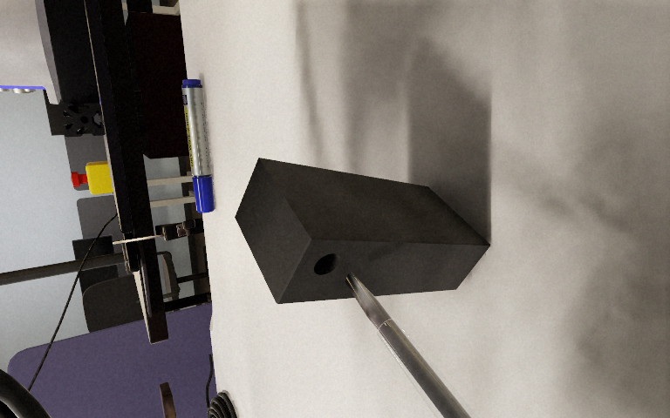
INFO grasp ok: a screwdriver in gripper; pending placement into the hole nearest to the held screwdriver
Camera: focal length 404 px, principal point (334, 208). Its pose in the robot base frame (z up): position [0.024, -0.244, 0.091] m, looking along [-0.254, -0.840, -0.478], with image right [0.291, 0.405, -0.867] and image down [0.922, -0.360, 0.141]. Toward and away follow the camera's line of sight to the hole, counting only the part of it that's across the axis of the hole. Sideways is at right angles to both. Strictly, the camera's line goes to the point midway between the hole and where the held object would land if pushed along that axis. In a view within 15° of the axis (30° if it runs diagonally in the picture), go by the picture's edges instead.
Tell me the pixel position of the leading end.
(348, 276)

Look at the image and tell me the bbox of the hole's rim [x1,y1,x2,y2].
[313, 253, 339, 274]

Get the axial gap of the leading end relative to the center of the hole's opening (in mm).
2.3

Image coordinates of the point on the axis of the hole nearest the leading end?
(332, 272)

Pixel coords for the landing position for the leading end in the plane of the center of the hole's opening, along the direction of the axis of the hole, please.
(342, 269)

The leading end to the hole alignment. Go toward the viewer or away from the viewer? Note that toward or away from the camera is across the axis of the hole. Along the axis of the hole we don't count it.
toward

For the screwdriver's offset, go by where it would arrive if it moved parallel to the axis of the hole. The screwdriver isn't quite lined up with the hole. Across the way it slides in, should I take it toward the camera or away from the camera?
toward

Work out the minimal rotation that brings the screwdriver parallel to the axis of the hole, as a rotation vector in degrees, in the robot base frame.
[1, -2, -2]

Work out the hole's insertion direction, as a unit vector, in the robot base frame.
[-0.86, -0.52, 0.00]

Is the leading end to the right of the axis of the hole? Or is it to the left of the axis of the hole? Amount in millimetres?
2.2 mm right

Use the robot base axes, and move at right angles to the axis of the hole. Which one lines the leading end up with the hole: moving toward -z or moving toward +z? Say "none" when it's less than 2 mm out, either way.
+z

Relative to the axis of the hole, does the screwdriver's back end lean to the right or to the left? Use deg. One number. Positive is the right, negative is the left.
+3

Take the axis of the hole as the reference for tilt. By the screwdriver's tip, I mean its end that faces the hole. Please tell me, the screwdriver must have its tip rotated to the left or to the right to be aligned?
To the right.

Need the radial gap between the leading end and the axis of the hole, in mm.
5.2
